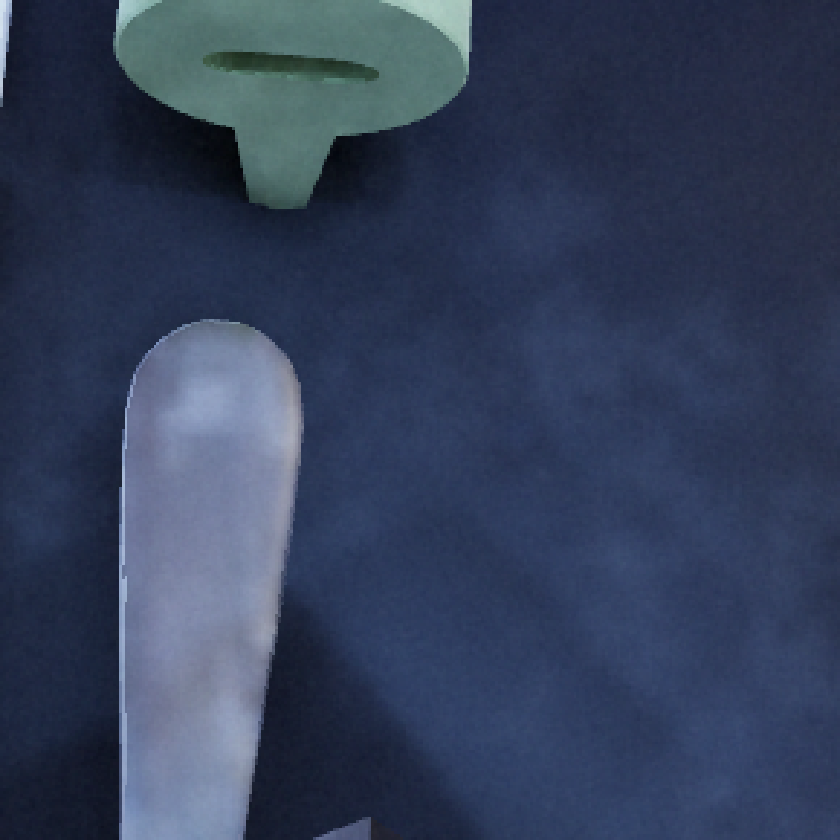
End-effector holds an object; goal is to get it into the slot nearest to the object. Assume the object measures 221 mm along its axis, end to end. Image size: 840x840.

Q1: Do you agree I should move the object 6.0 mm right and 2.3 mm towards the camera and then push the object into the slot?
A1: No. Tilt the object's back end 6° away from the camera, pivoting on its leading end. Then make that move, and push it straight in.

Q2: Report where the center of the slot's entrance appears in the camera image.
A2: (290, 67)

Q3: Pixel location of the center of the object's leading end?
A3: (222, 321)

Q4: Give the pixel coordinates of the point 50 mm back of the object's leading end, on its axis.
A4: (187, 752)

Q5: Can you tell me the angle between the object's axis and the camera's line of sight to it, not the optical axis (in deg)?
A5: 68°

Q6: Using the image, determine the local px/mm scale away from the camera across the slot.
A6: 3.3

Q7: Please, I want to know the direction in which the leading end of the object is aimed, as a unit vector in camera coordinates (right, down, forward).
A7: [0.05, -0.88, 0.47]

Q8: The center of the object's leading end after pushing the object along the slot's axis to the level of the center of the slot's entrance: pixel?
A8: (244, 71)
